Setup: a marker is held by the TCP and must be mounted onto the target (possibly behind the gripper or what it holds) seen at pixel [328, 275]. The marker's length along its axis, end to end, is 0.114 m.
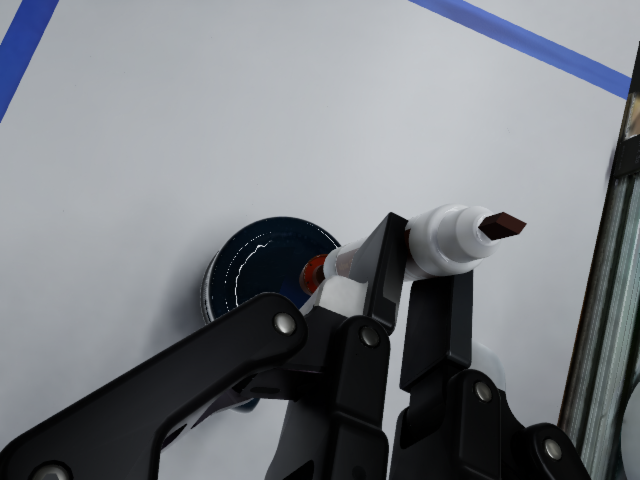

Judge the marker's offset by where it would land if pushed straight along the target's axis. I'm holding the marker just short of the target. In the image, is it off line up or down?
up
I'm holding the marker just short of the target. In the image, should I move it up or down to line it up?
down
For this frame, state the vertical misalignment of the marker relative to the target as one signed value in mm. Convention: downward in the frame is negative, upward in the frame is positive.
+1.6 mm
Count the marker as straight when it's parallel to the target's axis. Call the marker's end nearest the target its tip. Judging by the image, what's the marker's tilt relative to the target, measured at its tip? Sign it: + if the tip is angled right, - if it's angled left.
-3°
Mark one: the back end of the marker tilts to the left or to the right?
right
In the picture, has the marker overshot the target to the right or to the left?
It has overshot to the right.
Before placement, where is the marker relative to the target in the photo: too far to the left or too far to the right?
It's too far to the right.
